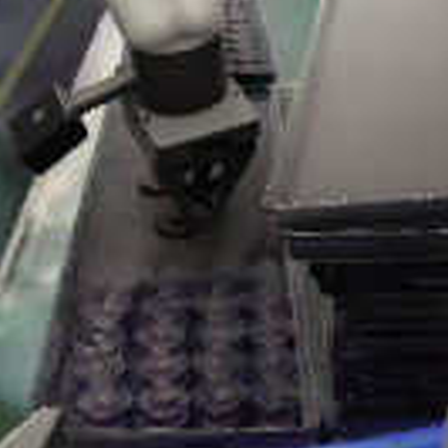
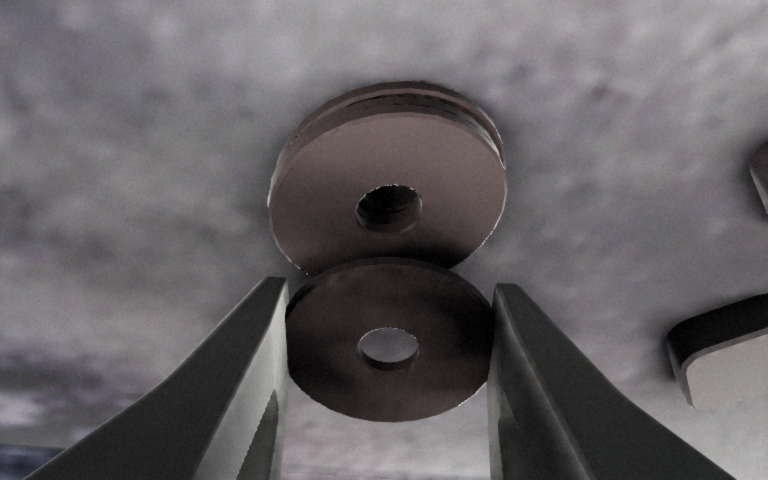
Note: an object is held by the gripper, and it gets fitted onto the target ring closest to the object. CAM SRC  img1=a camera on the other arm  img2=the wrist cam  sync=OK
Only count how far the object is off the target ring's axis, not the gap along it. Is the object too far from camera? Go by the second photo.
Yes
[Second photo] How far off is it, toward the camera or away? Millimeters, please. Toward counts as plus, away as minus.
-19.0 mm
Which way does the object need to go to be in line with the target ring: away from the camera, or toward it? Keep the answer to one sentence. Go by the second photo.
It needs to go toward the camera.
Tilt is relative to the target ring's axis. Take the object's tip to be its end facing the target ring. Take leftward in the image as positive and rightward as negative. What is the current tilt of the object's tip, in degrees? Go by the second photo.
-8°
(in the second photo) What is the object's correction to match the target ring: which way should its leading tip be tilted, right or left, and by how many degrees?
Left, 8 degrees
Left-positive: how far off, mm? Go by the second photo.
3.3 mm
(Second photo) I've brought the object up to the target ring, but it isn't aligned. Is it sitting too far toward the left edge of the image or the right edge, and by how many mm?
The left edge, 3.3 mm
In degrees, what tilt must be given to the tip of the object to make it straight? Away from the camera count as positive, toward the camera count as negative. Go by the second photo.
-9°
